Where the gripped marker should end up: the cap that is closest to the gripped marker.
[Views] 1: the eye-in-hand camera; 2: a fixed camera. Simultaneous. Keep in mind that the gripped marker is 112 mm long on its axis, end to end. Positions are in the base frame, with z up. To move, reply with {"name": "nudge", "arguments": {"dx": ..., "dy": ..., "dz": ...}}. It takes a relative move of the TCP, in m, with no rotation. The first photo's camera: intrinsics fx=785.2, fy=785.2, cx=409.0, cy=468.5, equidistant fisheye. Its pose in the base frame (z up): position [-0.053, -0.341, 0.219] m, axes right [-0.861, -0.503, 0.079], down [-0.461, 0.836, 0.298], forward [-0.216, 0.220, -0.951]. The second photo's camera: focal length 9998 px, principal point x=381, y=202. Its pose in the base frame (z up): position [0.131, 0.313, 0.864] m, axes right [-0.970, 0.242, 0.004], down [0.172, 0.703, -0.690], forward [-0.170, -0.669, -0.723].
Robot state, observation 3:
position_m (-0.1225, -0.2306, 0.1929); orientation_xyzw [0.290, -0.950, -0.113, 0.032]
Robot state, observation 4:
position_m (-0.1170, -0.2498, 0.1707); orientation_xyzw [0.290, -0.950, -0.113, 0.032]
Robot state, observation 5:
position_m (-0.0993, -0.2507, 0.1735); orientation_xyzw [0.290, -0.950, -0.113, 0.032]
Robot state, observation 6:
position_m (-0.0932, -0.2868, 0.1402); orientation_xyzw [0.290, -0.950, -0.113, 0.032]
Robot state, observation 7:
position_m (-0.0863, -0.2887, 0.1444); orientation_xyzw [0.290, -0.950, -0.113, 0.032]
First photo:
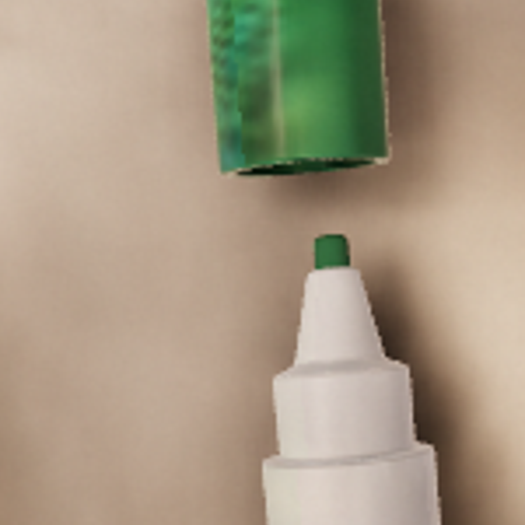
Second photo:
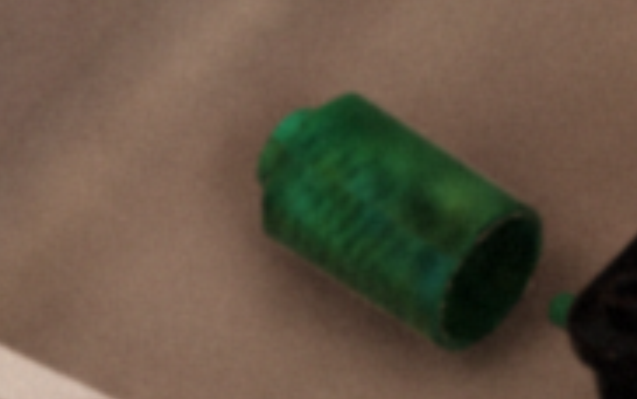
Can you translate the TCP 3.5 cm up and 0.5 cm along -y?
{"name": "nudge", "arguments": {"dx": 0.0000, "dy": -0.0050, "dz": 0.0350}}
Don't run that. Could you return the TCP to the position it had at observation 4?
{"name": "nudge", "arguments": {"dx": -0.0307, "dy": 0.0389, "dz": 0.0263}}
